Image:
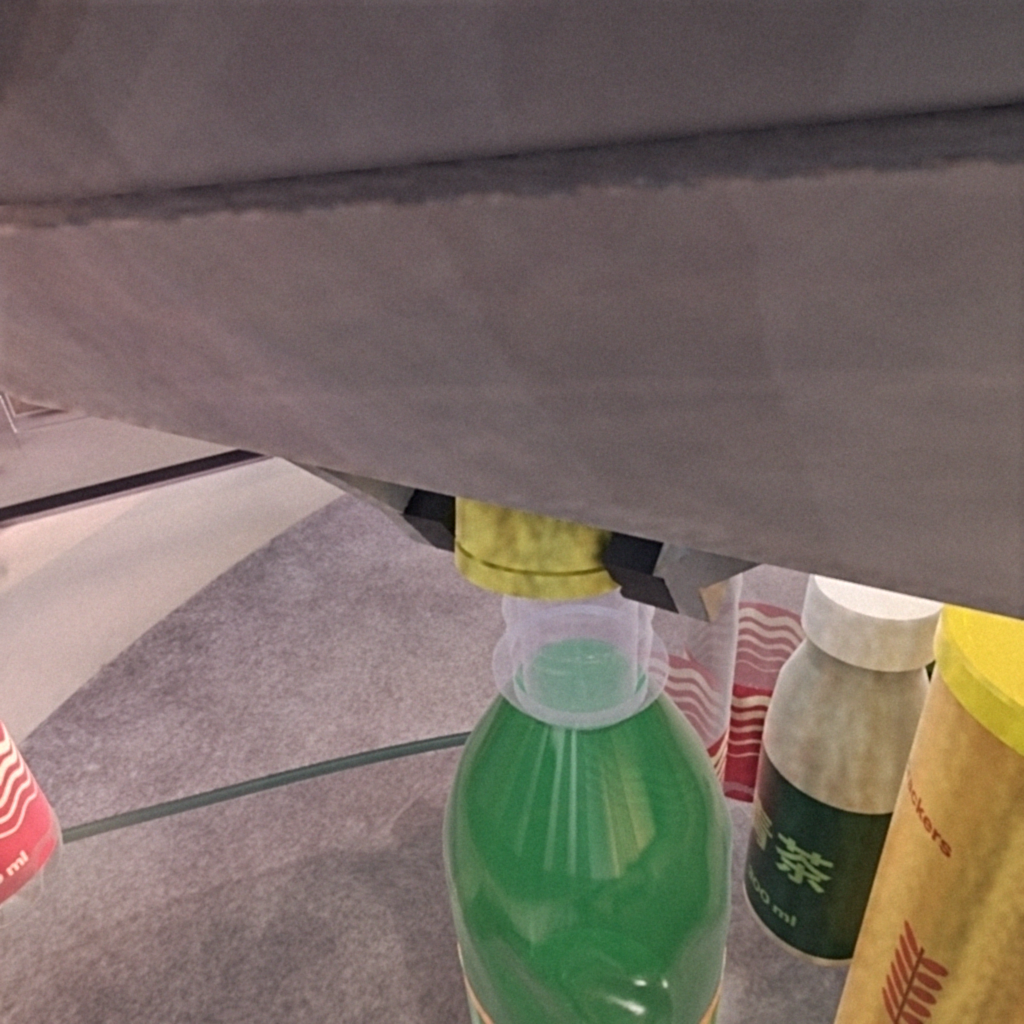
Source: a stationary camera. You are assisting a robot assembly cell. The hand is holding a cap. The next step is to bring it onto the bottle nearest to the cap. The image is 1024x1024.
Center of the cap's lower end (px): (544, 559)
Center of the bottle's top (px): (576, 580)
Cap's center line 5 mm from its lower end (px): (545, 532)
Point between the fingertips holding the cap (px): (570, 545)
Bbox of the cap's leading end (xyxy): [455, 529, 634, 599]
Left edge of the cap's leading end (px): (456, 556)
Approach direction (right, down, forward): [0.07, 0.89, 0.46]
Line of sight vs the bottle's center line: 56.7 deg
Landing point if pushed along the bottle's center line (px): (546, 582)

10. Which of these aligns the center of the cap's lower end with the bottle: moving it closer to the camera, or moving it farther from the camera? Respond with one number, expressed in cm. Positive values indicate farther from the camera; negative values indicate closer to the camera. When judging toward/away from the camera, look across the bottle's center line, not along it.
0.0

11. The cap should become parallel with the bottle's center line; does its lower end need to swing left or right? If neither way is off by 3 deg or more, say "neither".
Right

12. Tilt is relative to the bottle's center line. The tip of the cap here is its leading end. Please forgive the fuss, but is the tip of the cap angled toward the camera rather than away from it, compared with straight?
Yes

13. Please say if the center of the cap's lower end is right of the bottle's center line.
No

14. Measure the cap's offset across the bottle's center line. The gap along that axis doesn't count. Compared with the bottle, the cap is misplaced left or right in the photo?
Left
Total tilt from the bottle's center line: 9.9 deg
